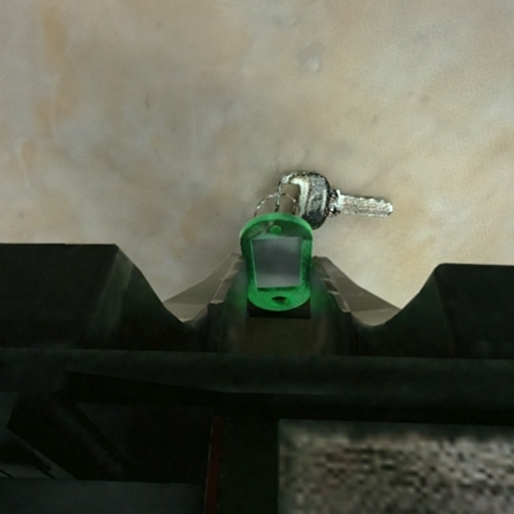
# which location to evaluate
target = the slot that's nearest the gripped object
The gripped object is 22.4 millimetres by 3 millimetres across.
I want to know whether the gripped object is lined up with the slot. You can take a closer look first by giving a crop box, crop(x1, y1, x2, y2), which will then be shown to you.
crop(170, 150, 380, 360)
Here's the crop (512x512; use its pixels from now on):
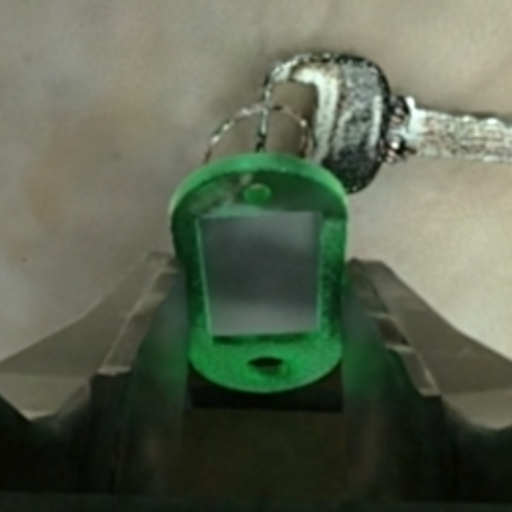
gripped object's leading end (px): (267, 385)
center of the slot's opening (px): (265, 398)
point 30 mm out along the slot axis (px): (255, 265)
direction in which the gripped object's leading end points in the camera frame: [0.06, 0.62, 0.78]
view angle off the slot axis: 36 degrees
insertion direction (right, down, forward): [0.08, 0.67, 0.74]
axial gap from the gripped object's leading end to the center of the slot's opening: 2.8 mm
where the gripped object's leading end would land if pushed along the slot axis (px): (267, 396)
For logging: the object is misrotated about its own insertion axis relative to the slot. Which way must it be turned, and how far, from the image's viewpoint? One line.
clockwise 6 degrees
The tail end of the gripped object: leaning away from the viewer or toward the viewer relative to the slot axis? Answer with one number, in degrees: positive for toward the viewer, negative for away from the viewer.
+4
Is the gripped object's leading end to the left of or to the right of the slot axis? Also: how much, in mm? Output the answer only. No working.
0.4 mm right
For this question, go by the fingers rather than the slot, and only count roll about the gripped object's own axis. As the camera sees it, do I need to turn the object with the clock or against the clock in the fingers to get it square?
with
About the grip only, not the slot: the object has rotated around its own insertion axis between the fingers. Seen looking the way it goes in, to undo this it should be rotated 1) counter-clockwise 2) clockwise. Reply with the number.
2
